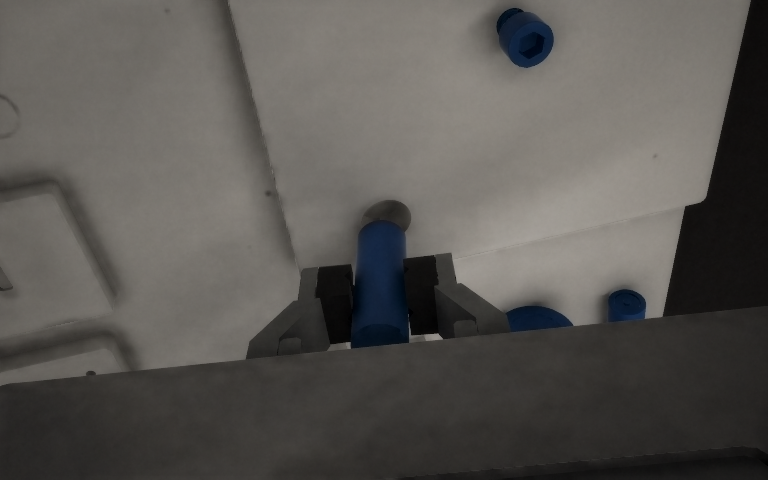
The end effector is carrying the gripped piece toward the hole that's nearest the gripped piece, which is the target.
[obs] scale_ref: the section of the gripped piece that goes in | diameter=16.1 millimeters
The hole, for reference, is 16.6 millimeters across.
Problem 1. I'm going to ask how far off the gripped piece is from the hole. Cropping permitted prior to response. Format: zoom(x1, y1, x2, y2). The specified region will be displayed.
zoom(260, 150, 510, 400)
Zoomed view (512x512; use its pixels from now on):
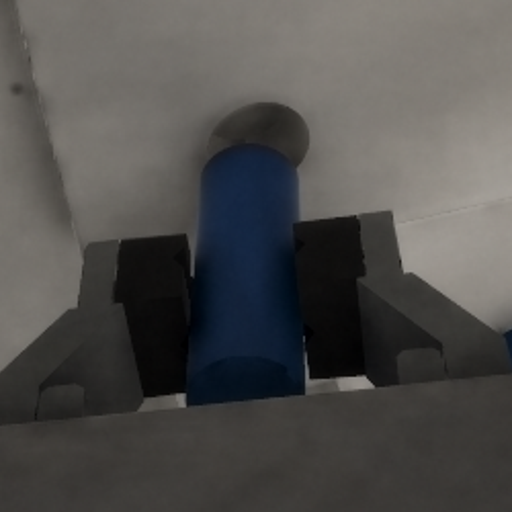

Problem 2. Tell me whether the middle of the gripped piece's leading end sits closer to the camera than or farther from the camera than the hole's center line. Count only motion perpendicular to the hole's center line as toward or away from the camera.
farther

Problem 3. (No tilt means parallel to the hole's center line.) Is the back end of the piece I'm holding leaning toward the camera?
Yes.

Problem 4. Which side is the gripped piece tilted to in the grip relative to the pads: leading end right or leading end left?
right
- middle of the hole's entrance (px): (258, 146)
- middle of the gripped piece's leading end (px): (249, 183)
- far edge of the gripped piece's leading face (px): (262, 221)
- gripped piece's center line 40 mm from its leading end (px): (247, 350)
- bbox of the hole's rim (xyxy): [207, 103, 309, 186]
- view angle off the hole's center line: 38°
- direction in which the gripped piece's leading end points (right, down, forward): [0.01, -0.58, 0.82]
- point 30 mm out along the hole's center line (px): (302, 266)
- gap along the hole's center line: 3.5 mm
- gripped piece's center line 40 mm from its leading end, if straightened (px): (308, 355)
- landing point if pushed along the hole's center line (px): (245, 170)
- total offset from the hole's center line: 5.0 mm
